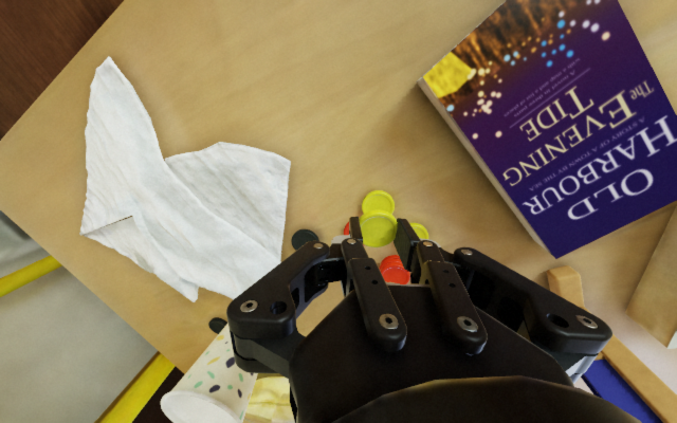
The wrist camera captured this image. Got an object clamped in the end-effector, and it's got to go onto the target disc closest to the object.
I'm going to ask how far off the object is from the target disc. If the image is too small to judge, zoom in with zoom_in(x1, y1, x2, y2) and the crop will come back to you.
zoom_in(320, 170, 440, 290)
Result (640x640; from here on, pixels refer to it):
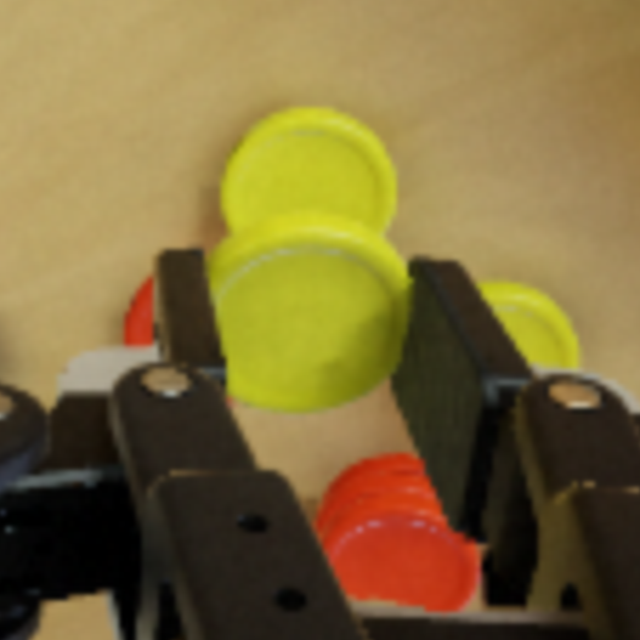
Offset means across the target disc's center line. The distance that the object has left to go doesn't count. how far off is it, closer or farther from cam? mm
closer, 6 mm
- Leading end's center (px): (297, 305)
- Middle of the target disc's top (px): (307, 198)
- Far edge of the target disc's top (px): (308, 276)
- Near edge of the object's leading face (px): (297, 209)
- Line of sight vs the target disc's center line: 24 degrees
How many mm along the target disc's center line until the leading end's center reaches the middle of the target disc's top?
Can't tell exactly at this size: probably 32 to 55 mm. A closer look would settle it.
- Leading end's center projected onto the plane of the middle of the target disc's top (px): (296, 169)
